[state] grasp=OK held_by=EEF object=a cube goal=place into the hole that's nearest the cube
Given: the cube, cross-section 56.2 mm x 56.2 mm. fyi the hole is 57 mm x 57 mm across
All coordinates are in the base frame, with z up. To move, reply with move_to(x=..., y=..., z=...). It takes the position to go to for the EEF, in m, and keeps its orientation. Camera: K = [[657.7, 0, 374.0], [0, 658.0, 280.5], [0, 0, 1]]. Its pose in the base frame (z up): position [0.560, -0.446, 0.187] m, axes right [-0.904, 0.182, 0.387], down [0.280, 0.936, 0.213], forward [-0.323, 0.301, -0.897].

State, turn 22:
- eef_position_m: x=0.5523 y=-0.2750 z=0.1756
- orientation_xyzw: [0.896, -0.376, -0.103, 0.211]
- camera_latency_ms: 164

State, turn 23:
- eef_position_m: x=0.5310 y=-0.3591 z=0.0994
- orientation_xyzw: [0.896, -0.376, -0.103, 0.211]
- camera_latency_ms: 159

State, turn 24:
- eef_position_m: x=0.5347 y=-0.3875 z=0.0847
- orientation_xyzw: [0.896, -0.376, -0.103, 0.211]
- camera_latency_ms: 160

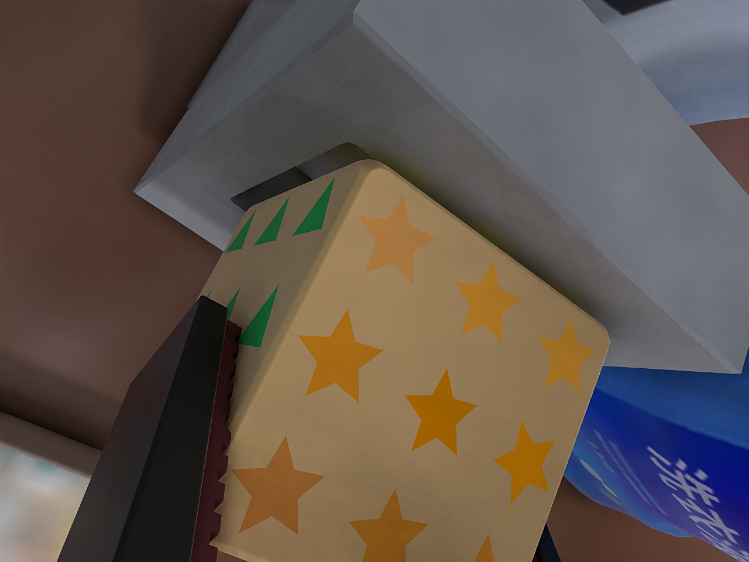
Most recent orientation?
[0.896, -0.376, -0.103, 0.211]
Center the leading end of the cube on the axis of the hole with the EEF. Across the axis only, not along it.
move_to(x=0.5377, y=-0.3854, z=0.0734)
